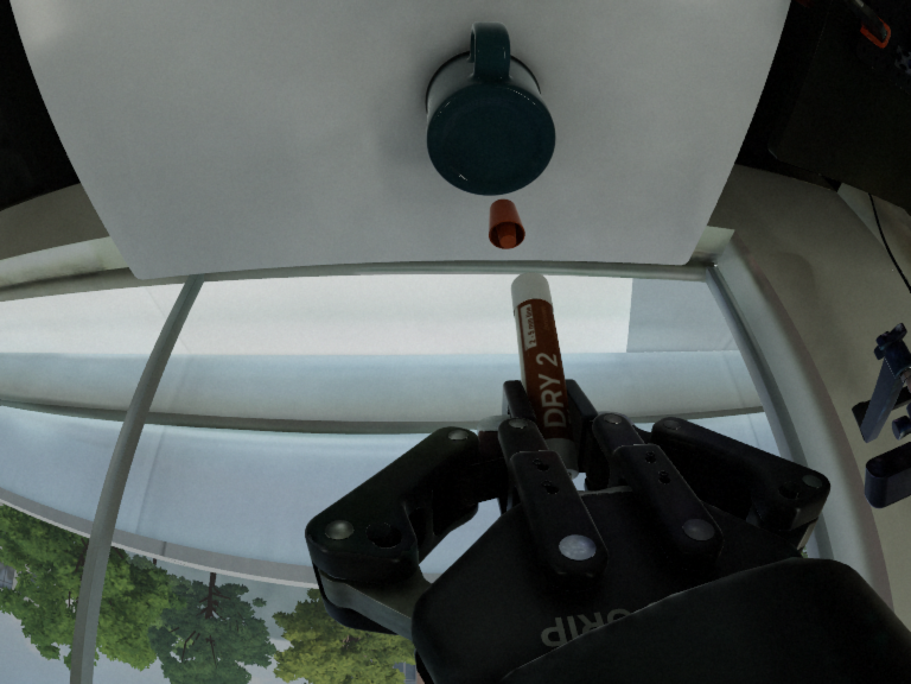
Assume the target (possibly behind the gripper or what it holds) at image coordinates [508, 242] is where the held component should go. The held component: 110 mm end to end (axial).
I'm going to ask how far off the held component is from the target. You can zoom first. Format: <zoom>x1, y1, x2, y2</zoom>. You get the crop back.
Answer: <zoom>430, 200, 580, 350</zoom>
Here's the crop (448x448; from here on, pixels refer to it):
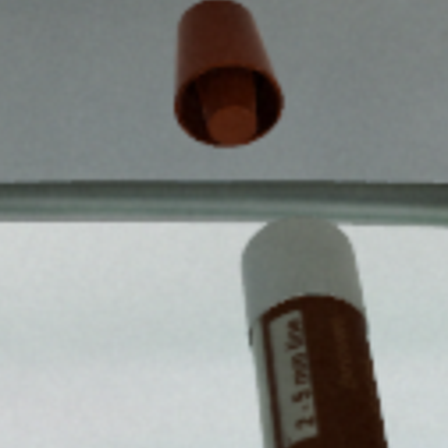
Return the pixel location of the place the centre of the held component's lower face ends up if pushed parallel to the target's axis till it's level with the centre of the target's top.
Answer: (273, 136)
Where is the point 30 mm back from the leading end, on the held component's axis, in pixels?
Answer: (320, 406)
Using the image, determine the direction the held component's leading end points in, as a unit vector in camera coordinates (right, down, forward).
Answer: [0.00, -0.79, 0.61]
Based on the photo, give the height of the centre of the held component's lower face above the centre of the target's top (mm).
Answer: 28.5 mm
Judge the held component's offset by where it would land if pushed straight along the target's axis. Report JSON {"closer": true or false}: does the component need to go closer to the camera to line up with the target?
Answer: {"closer": true}
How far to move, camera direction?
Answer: 3.8 mm toward the camera.
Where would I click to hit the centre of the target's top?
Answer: (232, 126)
